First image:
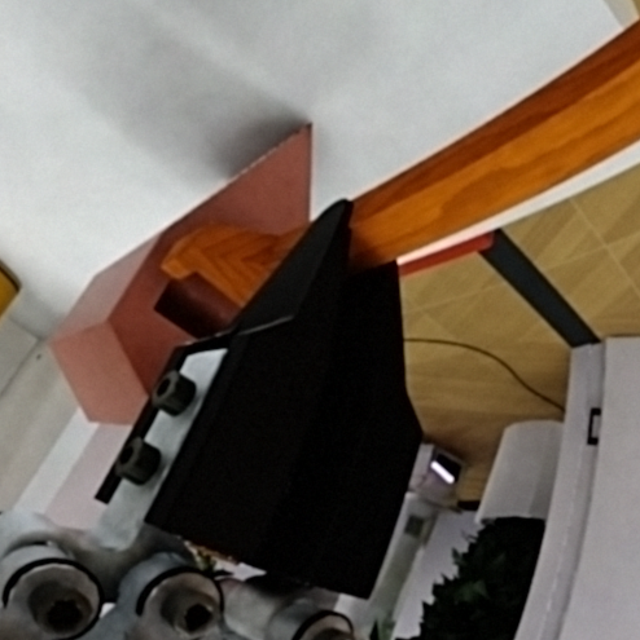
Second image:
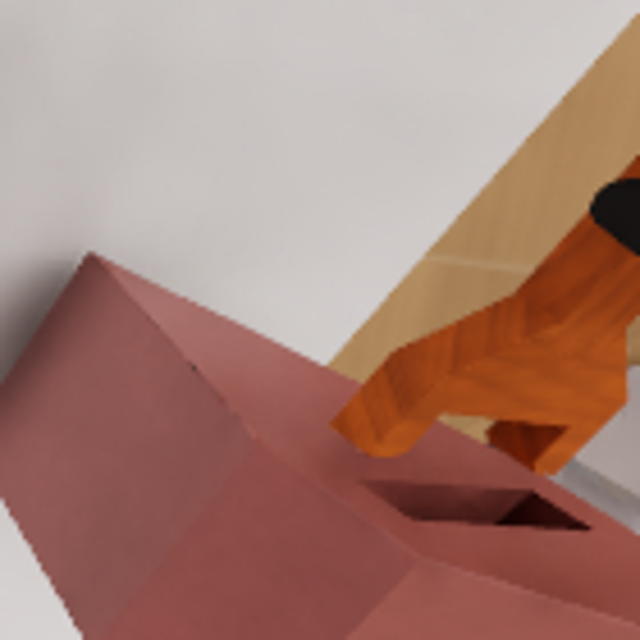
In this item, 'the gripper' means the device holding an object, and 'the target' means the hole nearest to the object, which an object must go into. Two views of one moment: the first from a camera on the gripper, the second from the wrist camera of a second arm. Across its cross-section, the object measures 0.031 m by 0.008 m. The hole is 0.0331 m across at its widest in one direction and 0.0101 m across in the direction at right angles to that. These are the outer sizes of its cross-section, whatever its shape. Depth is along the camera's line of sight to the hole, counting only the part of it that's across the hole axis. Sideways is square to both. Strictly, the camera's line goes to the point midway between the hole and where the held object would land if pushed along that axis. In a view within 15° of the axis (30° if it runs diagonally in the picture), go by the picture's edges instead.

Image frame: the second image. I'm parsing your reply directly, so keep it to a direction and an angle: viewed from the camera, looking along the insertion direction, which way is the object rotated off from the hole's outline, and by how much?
clockwise 3.9°
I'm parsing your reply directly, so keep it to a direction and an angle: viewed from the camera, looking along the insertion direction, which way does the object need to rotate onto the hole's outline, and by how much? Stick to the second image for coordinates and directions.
counterclockwise 3.9°
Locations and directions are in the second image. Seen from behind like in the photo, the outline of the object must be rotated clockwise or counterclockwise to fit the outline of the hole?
counterclockwise
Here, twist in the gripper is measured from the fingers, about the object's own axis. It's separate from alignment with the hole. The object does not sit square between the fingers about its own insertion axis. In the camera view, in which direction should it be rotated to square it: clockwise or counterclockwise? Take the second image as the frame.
Counterclockwise
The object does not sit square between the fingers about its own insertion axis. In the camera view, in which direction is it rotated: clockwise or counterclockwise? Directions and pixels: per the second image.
Clockwise
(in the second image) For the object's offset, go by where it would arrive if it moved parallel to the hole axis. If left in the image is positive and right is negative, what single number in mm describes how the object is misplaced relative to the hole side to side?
+7 mm
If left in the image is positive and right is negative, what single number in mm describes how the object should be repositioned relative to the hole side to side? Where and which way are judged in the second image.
-7 mm
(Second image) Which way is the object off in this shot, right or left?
It's off to the left.
